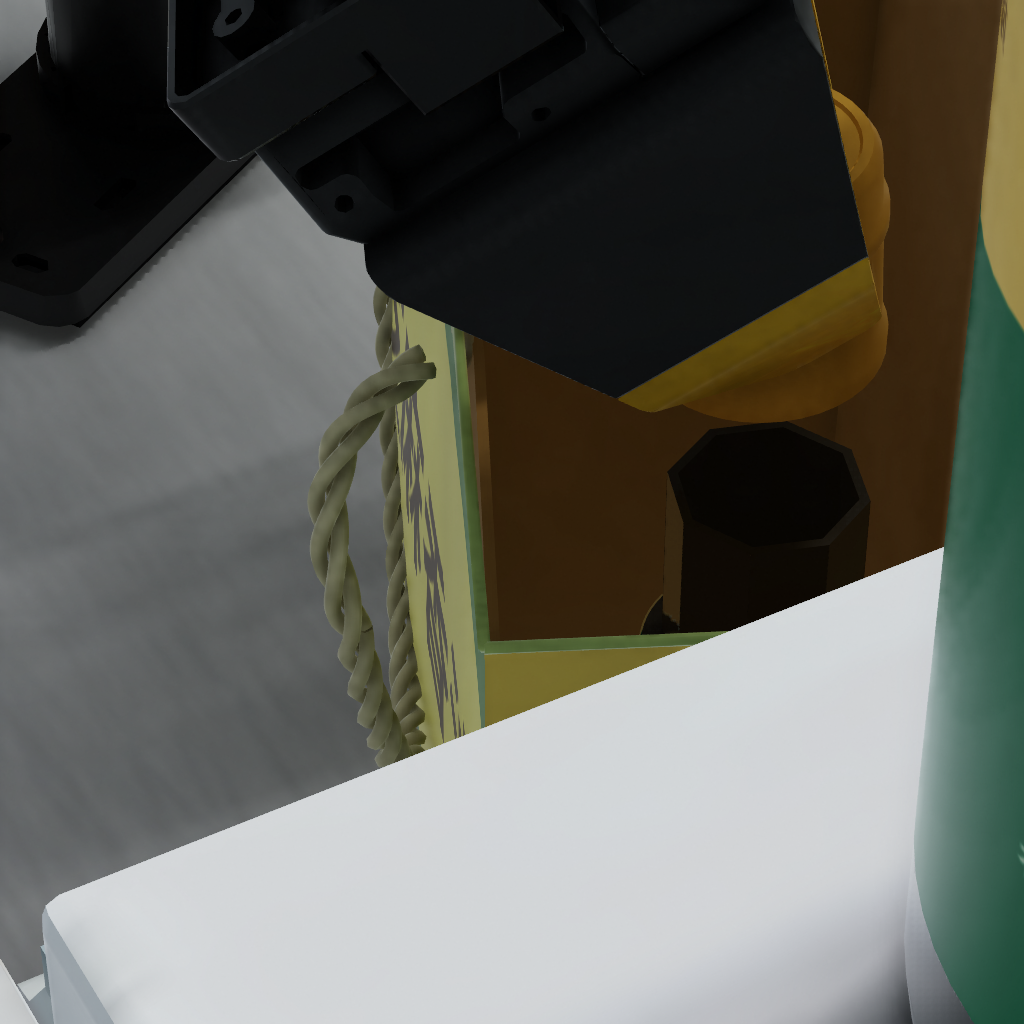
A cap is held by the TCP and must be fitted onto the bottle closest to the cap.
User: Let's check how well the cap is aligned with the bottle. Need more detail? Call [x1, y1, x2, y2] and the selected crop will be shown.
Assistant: [550, 220, 970, 640]
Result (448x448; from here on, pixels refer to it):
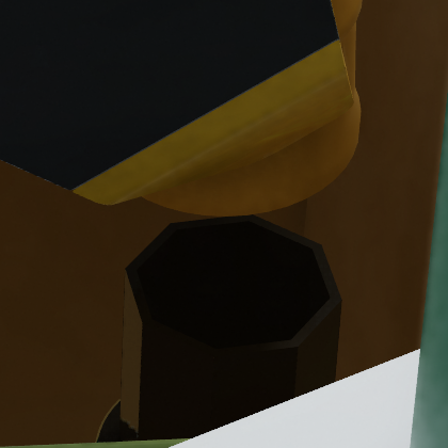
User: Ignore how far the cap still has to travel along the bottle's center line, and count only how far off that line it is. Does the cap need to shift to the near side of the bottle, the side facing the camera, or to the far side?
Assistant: near
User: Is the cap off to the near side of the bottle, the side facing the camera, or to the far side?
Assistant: far
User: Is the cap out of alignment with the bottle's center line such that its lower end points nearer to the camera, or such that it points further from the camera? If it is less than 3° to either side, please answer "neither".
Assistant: neither
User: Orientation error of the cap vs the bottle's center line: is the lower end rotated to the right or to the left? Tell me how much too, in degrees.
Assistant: 3° right
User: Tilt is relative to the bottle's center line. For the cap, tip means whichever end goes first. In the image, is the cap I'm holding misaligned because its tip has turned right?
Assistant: Yes
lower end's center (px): (227, 129)
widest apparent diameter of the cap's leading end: 264 px
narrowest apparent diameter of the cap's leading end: 169 px
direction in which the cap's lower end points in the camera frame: [0.06, 0.74, 0.68]
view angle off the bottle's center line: 48°
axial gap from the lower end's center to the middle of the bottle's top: 20 mm
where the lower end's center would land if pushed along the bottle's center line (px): (220, 248)
